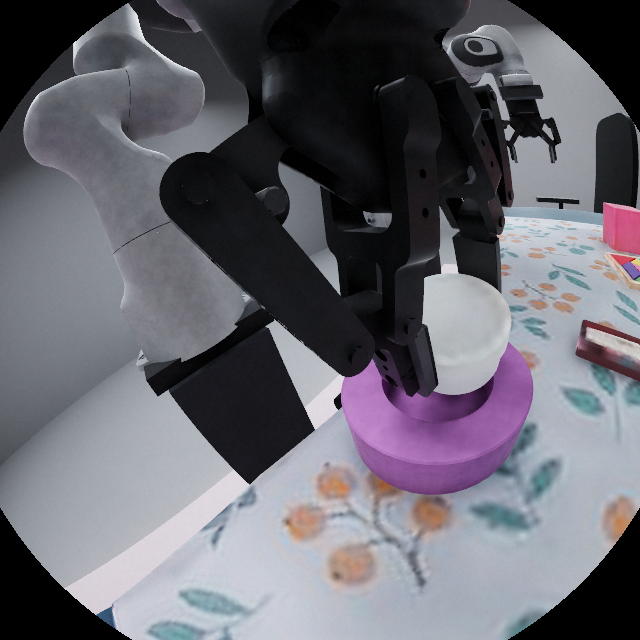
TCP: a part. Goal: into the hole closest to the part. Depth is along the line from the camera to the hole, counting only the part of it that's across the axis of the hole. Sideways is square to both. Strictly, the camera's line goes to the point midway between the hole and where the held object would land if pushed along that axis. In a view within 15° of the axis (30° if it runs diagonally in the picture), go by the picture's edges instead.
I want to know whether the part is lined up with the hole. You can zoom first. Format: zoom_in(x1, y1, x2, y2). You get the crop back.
zoom_in(310, 230, 550, 470)
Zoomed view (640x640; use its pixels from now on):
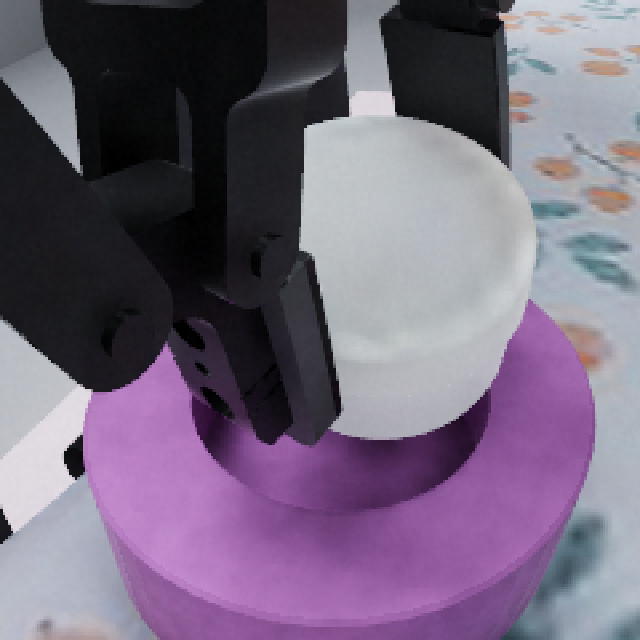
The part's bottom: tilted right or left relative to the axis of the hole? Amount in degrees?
right, 1°
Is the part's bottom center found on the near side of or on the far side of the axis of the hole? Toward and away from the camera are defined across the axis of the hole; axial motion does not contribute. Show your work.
Bottom at (377, 323), hole at (339, 385)
Gap along the axis ≈ 6.9 mm
Pushed straight in, it lands at (376, 351)
Its miss has a component of 33.4 px to the far side
Scale that way ≈ 3.41 px/mm
Offset = 33.4 / 3.41 = 9.8 mm
Answer: far side
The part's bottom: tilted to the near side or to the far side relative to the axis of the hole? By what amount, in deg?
far side, 15°
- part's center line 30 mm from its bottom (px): (373, 209)
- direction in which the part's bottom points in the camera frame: [0.38, 0.70, 0.61]
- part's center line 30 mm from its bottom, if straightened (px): (374, 182)
